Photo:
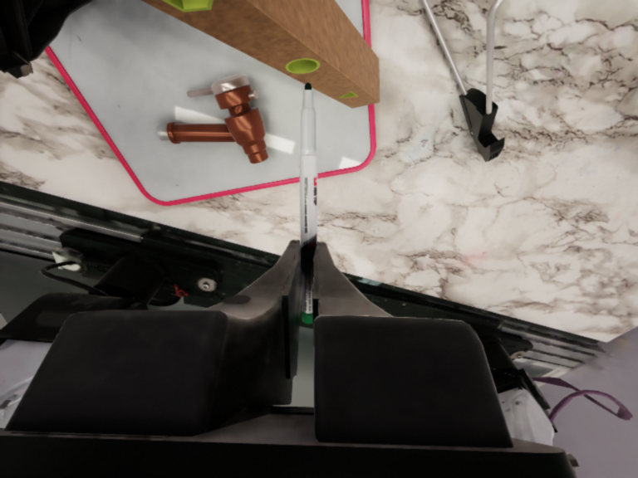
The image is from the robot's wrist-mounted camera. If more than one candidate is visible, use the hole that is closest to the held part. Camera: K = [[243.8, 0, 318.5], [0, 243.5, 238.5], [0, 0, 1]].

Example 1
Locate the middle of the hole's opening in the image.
[302, 66]
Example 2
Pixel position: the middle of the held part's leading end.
[308, 82]
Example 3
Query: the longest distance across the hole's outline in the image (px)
29 px
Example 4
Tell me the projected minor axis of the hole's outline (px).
12 px
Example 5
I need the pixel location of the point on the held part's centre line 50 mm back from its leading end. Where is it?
[308, 184]
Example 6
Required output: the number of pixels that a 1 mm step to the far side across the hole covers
0.9
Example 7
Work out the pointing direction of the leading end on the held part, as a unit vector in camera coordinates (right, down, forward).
[0.01, -0.97, -0.24]
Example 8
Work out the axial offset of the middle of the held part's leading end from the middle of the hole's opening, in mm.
4.6 mm
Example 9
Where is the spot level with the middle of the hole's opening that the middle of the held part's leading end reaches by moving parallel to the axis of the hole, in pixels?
[307, 72]
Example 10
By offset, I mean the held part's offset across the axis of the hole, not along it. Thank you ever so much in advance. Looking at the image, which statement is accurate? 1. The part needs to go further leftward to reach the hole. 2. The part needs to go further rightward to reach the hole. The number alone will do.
1
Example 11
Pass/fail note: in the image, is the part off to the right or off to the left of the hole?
Off to the right
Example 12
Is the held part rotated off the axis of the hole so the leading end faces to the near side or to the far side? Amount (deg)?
far side, 0.7°
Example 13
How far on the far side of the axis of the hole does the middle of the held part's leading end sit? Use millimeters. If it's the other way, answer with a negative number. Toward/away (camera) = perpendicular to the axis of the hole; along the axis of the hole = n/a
7.4
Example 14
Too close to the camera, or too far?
Too far.
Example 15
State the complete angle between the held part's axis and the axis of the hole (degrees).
5.3°
